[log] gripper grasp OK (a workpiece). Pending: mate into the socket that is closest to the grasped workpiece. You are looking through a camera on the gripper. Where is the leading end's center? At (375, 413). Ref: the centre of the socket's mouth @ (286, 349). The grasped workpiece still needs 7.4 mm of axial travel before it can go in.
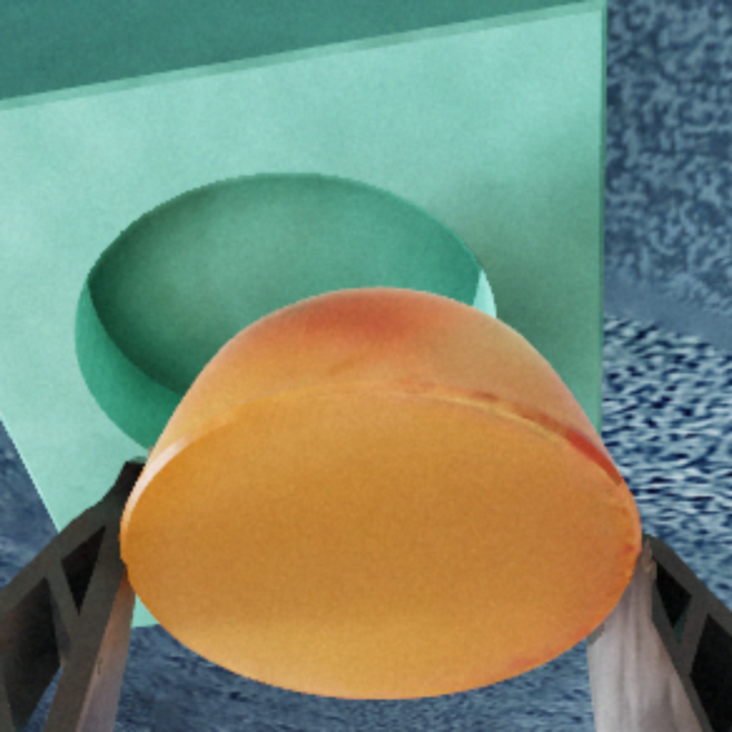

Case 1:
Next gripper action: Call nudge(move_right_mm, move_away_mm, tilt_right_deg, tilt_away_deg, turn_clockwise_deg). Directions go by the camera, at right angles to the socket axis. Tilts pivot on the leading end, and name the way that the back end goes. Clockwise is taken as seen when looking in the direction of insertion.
nudge(-7.5, -1.6, 4, -1, 0)

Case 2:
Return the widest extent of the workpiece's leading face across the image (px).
357 px

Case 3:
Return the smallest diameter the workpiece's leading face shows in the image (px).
246 px

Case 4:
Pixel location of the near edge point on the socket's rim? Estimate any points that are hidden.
(269, 172)

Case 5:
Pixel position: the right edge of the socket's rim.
(496, 334)

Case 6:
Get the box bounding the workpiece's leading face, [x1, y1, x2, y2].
[198, 277, 555, 523]

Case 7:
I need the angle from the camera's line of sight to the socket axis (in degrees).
42 deg

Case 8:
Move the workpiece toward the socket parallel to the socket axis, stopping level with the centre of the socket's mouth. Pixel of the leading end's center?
(369, 356)
